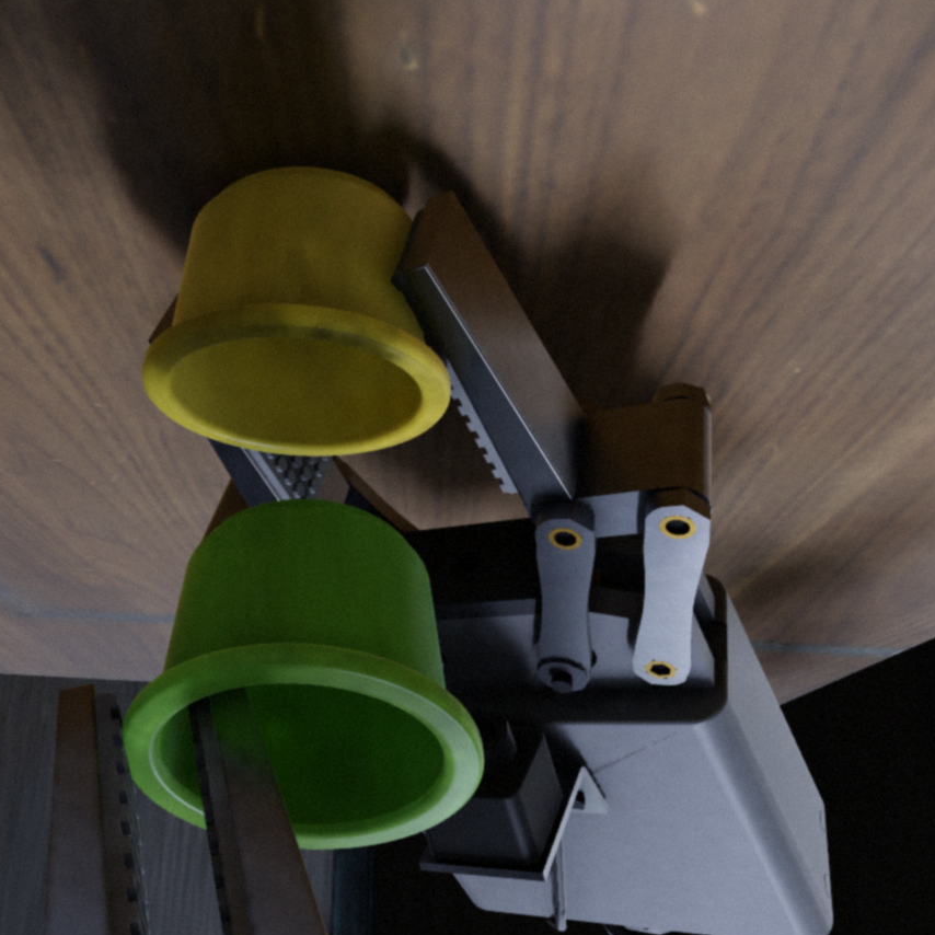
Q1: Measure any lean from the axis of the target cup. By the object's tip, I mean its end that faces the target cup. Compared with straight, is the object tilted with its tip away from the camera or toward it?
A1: It's tilted with its tip away from the camera.

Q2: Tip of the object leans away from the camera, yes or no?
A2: Yes

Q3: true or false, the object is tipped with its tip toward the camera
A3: false

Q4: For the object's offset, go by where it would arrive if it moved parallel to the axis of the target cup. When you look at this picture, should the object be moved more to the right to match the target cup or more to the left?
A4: left

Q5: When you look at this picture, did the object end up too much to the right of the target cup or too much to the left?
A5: right

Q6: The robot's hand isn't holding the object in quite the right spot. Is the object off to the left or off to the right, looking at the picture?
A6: It's off to the right.
